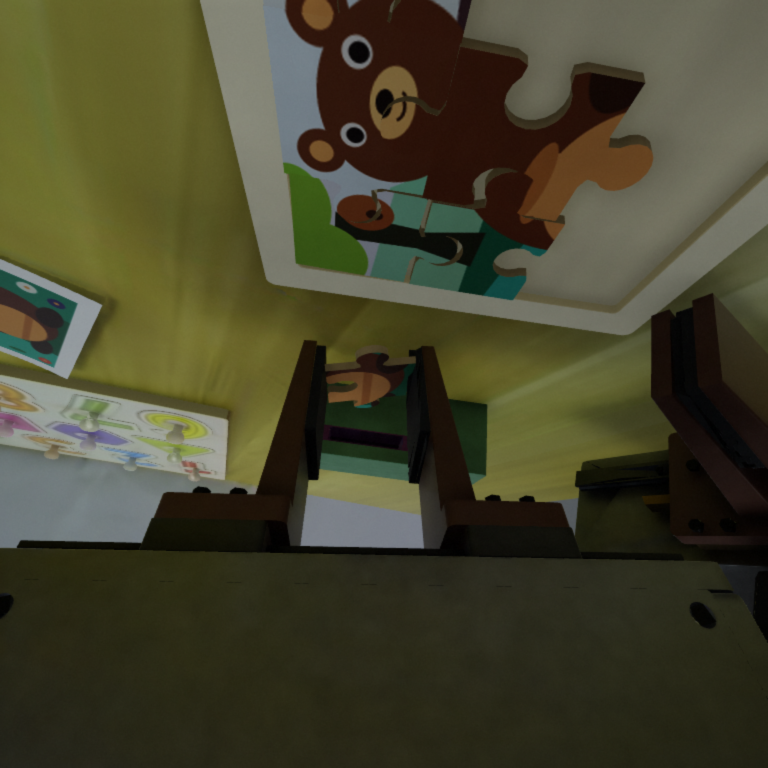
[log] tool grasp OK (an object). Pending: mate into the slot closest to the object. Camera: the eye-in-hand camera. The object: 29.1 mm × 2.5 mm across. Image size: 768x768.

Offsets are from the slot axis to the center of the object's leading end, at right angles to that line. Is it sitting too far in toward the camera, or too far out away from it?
Too far out away from it
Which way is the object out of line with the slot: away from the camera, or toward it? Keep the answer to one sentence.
It is out of line away from the camera.
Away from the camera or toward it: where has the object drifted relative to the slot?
Away from it
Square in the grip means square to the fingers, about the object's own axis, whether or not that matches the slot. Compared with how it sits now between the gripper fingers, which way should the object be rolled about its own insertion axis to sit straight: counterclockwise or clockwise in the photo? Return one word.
clockwise
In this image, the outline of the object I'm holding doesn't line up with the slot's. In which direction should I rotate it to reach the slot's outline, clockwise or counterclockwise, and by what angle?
Clockwise, 14.2°.
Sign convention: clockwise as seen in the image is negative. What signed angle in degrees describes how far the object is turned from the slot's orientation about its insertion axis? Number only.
14.2
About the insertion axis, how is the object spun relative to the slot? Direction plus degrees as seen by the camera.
CCW 14.2°
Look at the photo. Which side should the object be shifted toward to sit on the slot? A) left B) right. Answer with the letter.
B
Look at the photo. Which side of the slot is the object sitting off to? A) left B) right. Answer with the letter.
A
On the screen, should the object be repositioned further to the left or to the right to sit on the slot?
It should be repositioned further to the right.
